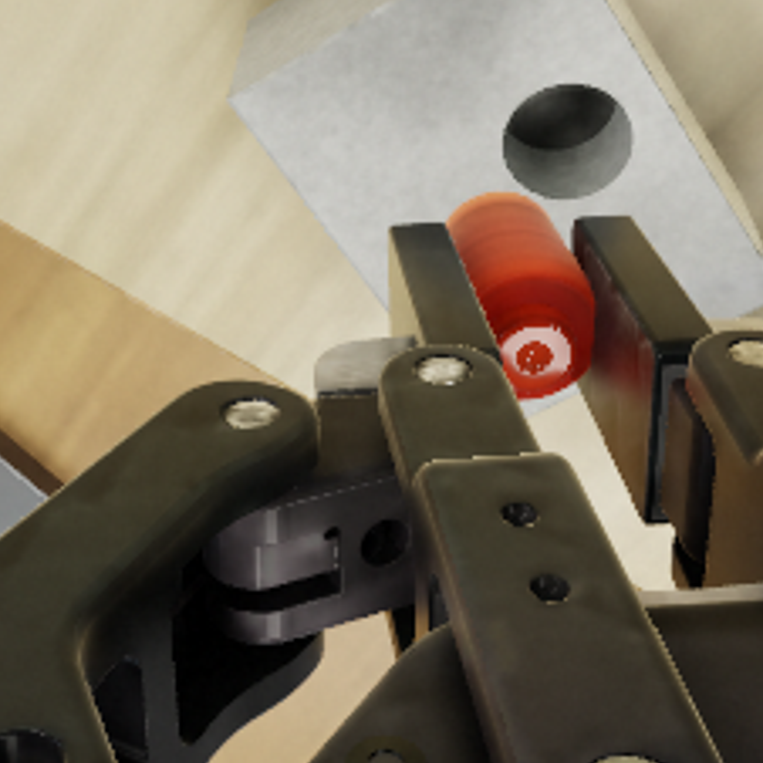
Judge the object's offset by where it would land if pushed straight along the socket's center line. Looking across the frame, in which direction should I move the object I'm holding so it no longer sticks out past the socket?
To the right.
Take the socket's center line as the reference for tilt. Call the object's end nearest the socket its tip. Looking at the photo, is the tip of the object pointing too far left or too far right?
It's pointing too far left.
